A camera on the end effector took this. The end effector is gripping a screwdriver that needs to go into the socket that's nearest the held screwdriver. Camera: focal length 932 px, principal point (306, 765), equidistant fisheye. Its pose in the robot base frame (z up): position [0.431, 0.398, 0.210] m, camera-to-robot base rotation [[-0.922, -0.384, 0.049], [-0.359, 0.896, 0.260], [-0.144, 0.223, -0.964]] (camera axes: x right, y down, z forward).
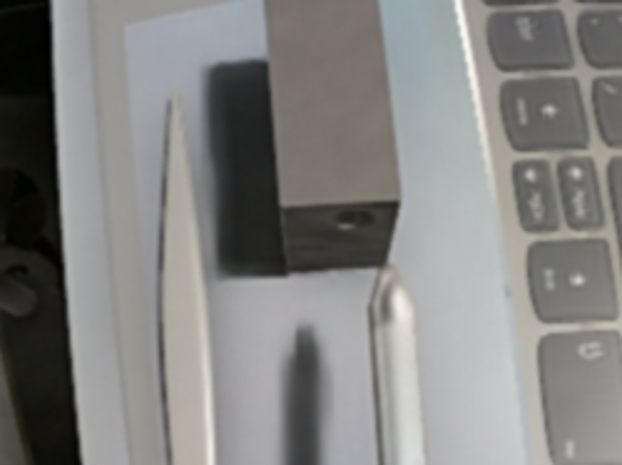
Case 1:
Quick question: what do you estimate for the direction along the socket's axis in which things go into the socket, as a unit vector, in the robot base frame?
[0.43, -0.90, 0.00]
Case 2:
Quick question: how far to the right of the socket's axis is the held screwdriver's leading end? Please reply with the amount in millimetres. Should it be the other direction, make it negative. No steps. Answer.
+5
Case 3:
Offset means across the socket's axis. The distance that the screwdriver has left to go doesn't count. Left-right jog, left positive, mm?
5 mm
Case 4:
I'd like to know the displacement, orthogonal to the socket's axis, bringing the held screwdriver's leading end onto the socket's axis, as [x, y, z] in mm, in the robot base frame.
[5.1, 2.4, -8.5]
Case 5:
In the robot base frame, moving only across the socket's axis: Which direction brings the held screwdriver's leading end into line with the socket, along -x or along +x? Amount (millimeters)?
+x, 5 mm
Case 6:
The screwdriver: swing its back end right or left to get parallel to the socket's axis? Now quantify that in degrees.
Right, 0.5°
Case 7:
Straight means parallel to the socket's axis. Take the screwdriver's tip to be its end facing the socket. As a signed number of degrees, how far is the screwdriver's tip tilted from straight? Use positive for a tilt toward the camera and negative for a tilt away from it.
-11.1°
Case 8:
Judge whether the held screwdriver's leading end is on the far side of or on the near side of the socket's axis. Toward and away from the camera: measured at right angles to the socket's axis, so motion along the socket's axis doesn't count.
Near side
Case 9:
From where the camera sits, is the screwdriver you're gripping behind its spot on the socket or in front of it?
In front
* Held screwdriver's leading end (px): (387, 262)
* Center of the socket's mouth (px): (352, 219)
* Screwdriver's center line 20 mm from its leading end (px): (396, 369)
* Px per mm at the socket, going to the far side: 1.9
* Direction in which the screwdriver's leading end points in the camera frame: [-0.04, -1.00, -0.02]
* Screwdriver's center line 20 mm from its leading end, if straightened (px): (397, 375)
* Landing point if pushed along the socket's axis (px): (381, 200)
